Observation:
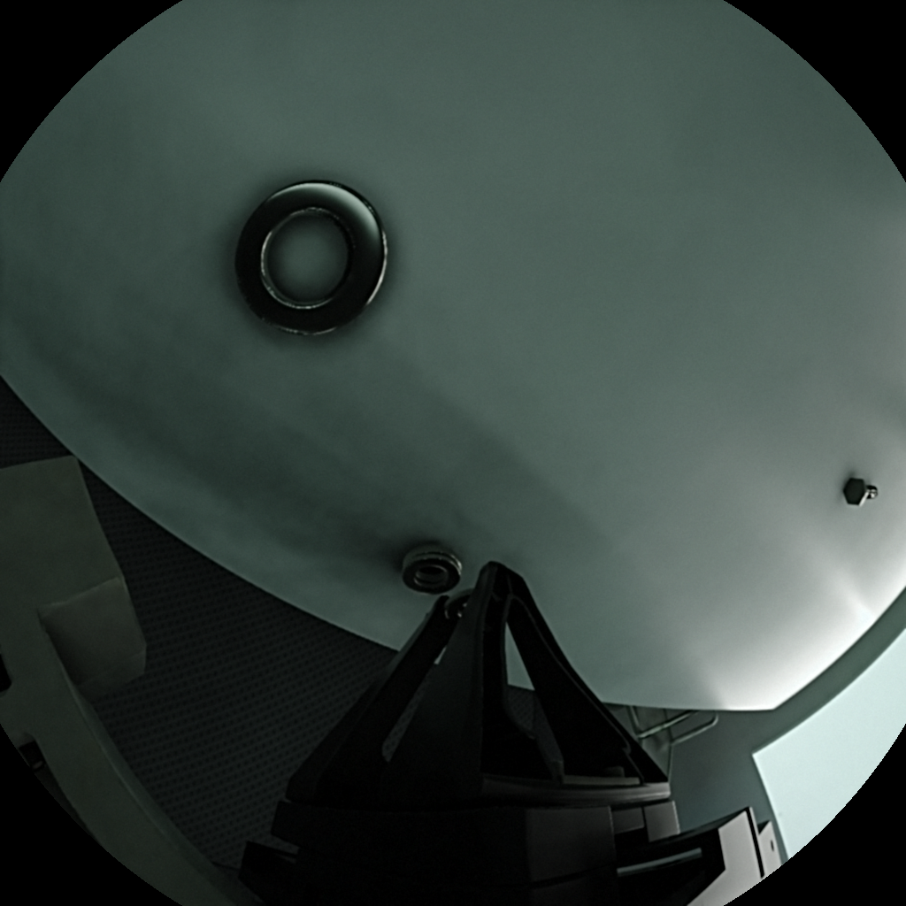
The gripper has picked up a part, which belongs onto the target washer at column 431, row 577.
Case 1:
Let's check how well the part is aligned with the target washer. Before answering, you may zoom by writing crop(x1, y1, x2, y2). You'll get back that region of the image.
crop(350, 510, 580, 740)
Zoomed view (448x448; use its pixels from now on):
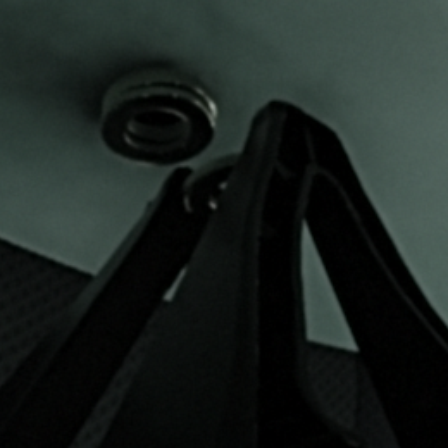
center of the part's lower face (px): (244, 185)
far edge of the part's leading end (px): (243, 215)
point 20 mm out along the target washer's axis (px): (160, 231)
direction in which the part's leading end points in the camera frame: [-0.09, -0.56, 0.82]
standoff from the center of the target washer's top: 13.2 mm
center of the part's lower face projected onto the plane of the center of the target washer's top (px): (236, 123)
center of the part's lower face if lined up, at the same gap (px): (159, 196)

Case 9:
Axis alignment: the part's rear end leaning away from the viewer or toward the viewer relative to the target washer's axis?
away

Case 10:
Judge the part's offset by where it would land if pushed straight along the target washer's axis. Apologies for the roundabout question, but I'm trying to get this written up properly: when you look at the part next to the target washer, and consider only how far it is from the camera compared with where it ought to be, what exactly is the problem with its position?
It's too close to the camera

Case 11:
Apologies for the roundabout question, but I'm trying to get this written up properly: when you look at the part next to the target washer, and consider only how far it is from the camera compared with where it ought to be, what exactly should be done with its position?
Move it farther from the camera

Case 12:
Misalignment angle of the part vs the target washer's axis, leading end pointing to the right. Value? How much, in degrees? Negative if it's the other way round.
-1.7
